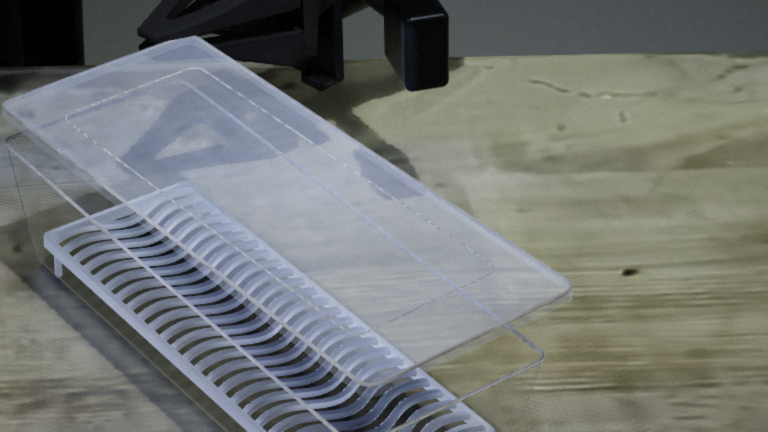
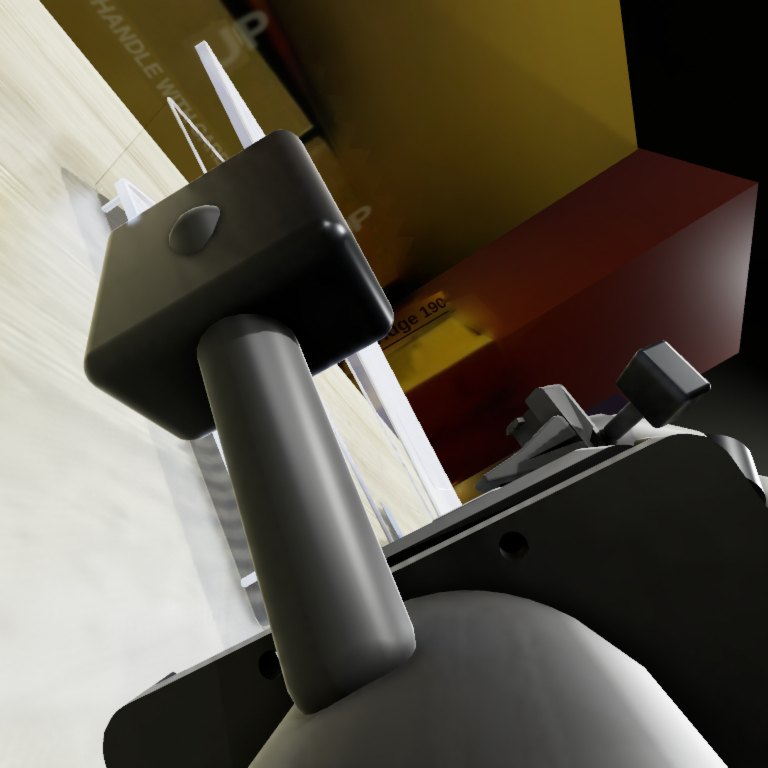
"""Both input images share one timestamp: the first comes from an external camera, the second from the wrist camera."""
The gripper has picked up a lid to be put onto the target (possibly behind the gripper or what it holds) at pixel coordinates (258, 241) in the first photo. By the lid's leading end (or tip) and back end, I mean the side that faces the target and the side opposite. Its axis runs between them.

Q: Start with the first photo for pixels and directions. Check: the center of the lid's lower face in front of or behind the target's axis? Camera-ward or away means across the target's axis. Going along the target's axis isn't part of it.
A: behind

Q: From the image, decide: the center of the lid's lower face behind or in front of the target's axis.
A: behind

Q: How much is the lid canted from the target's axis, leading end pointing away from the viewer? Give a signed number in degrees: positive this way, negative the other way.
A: -1

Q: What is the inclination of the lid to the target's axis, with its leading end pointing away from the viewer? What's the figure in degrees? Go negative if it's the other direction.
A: -1

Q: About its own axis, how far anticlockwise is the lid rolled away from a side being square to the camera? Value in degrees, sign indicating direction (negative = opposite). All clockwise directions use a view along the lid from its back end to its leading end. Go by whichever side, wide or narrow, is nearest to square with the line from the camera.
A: 34

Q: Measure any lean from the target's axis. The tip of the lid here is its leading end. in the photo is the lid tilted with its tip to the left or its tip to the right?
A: right
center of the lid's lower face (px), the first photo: [269, 200]
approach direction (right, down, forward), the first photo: [-0.04, 0.83, 0.56]
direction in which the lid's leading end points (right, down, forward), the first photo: [0.01, 0.84, 0.55]
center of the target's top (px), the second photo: [309, 322]
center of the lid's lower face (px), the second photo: [335, 300]
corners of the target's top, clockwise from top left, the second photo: [164, 90], [263, 206], [450, 548], [414, 585]
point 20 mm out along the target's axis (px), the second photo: [339, 302]
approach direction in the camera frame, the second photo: [-0.85, 0.52, 0.11]
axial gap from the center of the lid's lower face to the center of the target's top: 19.1 mm
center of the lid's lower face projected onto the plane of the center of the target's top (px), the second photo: [305, 320]
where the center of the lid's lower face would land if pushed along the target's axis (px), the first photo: [268, 235]
